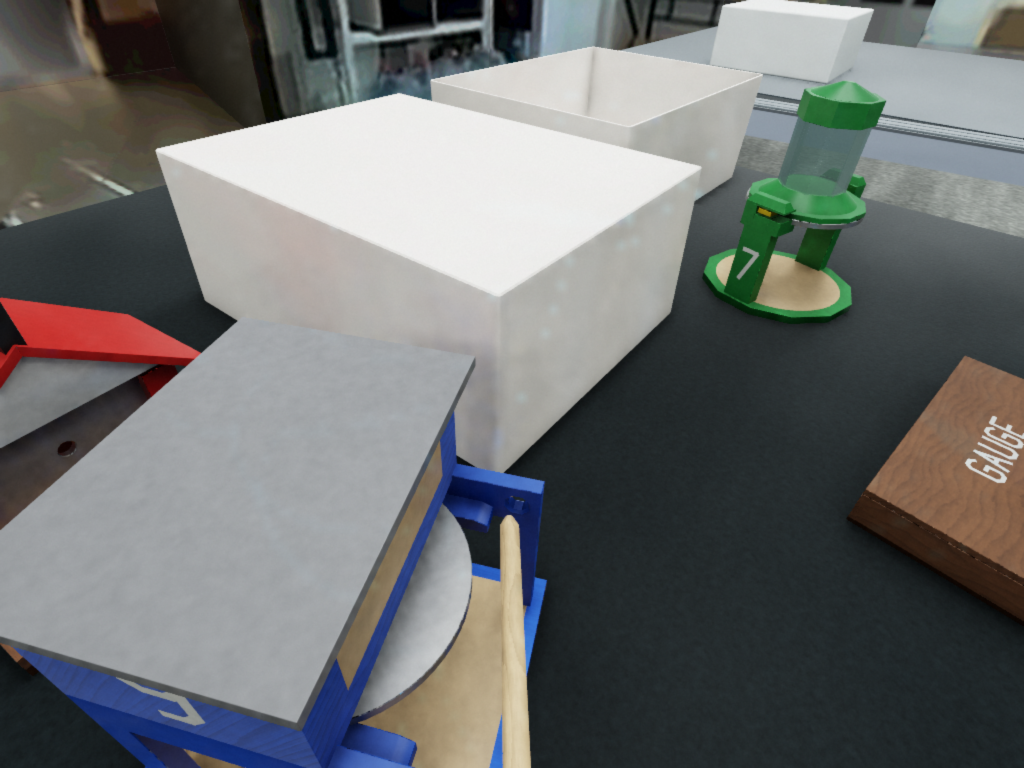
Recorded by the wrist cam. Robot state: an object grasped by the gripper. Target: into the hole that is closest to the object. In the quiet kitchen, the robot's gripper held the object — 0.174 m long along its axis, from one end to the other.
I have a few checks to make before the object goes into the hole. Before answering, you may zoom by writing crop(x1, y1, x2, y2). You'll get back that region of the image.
crop(440, 460, 600, 620)
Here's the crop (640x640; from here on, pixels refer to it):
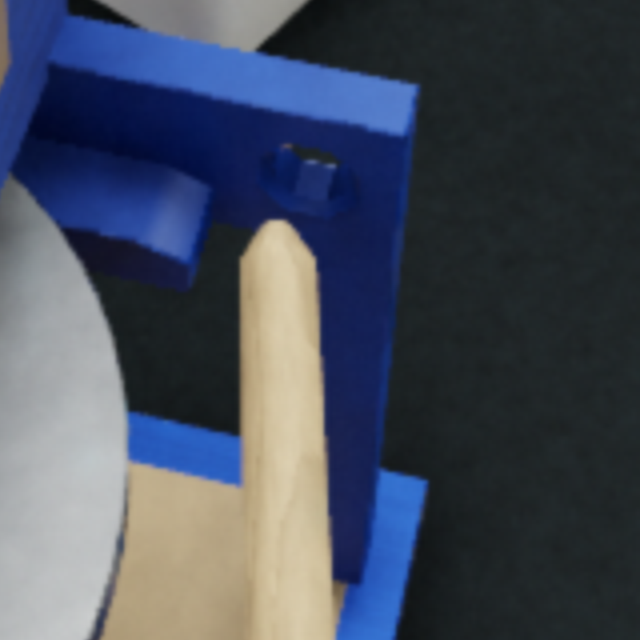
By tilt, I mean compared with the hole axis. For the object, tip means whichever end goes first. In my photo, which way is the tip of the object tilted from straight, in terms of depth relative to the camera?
Away from the camera
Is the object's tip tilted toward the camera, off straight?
No.
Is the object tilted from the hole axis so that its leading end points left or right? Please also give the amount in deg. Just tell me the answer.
Left, 13°
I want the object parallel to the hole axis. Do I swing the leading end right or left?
Right
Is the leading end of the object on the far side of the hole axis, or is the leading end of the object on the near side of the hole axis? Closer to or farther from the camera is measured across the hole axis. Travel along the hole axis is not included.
Near side
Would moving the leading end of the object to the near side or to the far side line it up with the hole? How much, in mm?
Far side, 10 mm
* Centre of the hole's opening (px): (308, 180)
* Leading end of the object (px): (276, 229)
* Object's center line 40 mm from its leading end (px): (286, 548)
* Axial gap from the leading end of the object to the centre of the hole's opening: 15 mm
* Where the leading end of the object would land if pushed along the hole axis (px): (307, 124)
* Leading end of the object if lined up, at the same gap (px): (278, 285)
